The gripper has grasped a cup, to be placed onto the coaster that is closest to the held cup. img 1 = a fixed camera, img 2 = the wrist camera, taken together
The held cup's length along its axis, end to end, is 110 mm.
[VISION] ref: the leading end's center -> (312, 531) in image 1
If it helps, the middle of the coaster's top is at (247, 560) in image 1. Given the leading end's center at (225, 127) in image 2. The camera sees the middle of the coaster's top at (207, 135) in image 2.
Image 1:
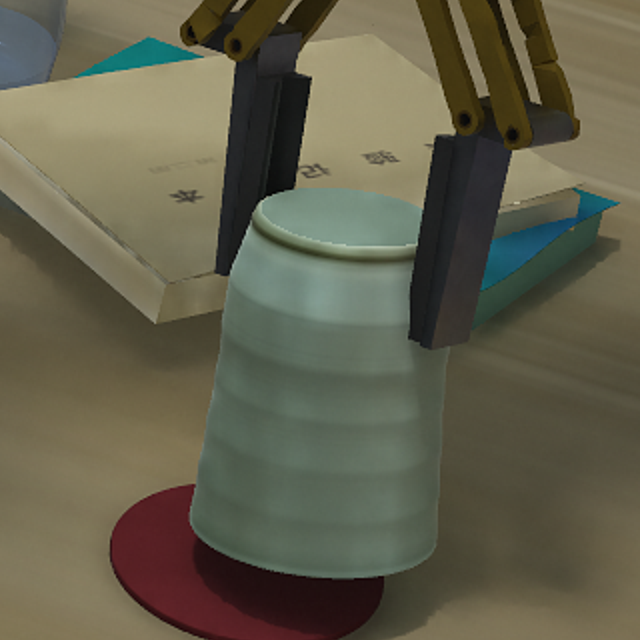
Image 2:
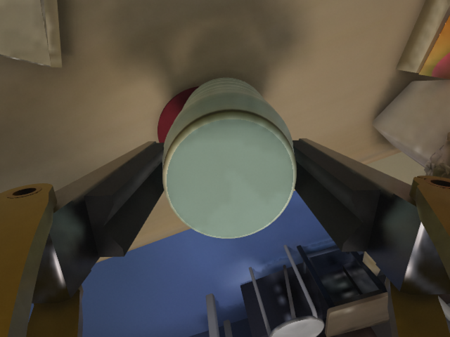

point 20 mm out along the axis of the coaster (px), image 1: (255, 509)
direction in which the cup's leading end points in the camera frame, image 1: [-0.11, 0.94, 0.32]
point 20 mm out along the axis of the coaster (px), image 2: (209, 144)
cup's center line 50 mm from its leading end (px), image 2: (227, 143)
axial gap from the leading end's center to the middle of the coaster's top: 14 mm
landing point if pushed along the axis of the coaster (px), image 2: (222, 122)
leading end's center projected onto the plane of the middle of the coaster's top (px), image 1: (306, 567)

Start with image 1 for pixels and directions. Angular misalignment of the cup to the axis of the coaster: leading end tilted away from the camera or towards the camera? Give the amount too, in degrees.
towards, 10.9 degrees

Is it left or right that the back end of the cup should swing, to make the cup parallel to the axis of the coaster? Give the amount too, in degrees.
right, 2.0 degrees

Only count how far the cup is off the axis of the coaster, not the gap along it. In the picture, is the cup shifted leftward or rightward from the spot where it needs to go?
It's shifted rightward.
